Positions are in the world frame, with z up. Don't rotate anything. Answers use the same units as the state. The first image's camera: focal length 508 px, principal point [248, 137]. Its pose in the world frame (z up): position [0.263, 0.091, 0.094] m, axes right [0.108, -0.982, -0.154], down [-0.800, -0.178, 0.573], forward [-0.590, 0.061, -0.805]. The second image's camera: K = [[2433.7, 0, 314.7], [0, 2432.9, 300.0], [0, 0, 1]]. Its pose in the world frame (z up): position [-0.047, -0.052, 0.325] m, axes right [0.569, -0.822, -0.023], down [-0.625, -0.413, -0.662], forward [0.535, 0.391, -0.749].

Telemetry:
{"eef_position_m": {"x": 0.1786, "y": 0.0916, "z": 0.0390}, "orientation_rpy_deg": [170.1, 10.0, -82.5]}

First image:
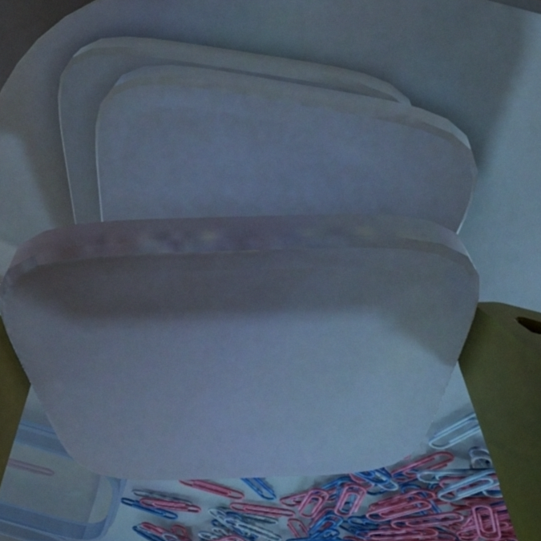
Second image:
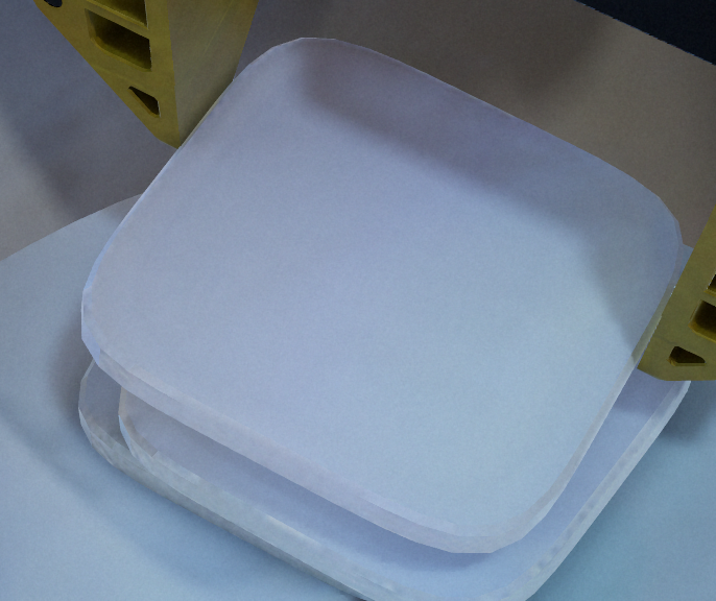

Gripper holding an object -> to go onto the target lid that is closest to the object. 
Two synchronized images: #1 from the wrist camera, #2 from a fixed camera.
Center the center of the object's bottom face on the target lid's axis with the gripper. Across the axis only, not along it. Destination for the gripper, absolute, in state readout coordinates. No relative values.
{"x": 0.1855, "y": 0.0913, "z": 0.0390}

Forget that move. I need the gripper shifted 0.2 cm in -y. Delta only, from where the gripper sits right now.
{"x": 0.0000, "y": -0.0020, "z": 0.0000}
